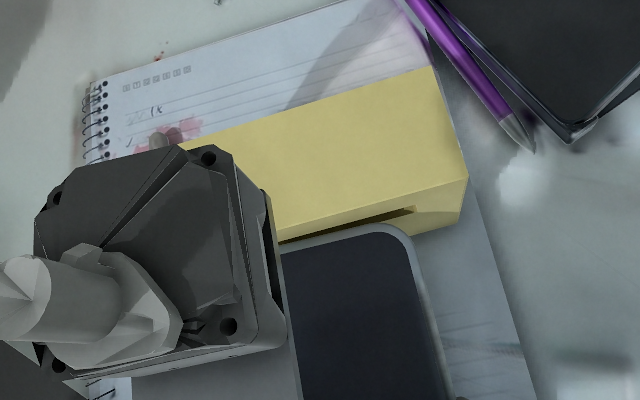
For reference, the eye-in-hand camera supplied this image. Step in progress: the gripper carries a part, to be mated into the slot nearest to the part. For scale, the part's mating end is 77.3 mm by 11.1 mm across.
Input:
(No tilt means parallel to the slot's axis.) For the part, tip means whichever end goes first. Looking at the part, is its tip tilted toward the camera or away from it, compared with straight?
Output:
toward
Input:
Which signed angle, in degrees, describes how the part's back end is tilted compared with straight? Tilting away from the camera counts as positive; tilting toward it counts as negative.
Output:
+4°
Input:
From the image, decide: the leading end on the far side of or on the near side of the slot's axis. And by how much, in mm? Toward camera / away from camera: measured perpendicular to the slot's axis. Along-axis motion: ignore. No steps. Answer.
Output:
near side, 1.1 mm
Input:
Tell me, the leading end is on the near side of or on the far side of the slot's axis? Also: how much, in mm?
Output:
near side, 1.1 mm
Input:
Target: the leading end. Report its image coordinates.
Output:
(311, 239)
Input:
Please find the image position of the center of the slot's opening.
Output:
(321, 233)
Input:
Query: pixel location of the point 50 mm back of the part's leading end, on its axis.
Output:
(338, 369)
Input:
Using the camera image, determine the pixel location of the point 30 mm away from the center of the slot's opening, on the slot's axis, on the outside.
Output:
(338, 308)
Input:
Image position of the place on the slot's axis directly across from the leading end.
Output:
(322, 237)
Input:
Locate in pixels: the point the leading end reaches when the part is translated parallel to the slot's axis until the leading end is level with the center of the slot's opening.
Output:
(310, 235)
